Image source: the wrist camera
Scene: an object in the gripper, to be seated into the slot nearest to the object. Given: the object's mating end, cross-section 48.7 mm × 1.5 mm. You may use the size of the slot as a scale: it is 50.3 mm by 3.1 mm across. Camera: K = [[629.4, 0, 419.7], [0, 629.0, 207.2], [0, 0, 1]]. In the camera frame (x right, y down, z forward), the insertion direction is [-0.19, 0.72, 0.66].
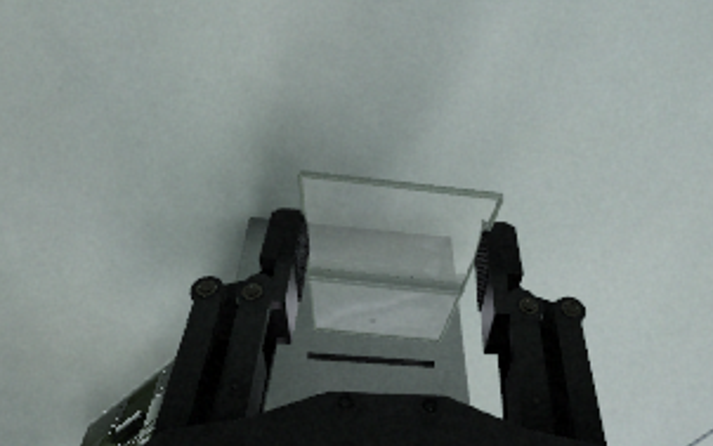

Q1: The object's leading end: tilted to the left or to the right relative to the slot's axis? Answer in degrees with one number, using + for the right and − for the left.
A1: 1.3

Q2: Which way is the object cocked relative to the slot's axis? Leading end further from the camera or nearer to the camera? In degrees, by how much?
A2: 17.8 deg further

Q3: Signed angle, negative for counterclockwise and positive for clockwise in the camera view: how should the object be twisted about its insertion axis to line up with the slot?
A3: -3.6°

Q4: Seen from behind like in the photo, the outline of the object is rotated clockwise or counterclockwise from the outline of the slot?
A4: clockwise

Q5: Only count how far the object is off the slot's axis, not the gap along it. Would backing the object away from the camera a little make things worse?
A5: Yes

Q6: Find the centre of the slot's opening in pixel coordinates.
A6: (371, 360)

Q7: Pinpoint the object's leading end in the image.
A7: (377, 334)

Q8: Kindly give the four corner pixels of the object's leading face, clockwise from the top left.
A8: (314, 326), (440, 338), (440, 342), (313, 330)

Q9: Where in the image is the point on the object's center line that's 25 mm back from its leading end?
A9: (381, 311)

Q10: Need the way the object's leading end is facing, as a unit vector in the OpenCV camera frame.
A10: [-0.11, 0.50, 0.86]

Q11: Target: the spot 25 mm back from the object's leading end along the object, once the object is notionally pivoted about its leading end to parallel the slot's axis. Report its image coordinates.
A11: (387, 293)

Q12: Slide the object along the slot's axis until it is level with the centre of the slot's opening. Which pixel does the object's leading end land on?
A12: (372, 354)
